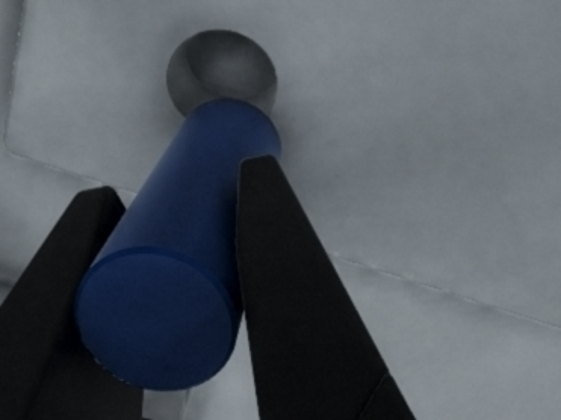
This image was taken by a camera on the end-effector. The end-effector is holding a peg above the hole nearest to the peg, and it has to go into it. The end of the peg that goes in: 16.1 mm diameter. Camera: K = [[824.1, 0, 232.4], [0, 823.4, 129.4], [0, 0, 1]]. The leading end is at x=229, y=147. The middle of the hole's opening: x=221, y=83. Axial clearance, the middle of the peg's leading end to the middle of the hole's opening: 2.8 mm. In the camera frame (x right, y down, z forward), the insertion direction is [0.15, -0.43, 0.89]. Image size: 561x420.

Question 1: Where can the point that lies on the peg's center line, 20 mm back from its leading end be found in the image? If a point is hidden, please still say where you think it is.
x=207, y=200
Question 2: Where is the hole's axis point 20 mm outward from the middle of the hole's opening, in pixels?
x=195, y=142
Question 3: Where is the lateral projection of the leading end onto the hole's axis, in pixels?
x=218, y=90
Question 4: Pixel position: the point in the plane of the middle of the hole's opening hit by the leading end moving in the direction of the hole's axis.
x=232, y=139
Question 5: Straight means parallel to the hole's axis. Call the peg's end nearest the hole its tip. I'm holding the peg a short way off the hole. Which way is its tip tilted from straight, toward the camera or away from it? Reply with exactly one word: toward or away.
away
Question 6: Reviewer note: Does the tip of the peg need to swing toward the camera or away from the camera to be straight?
The tip needs to swing 6.9° toward the camera.
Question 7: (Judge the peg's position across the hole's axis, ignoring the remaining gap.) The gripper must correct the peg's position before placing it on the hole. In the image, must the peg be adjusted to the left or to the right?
To the left
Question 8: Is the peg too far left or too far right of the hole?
right
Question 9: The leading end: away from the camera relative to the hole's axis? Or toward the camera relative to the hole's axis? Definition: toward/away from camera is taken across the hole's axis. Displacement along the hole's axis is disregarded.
away
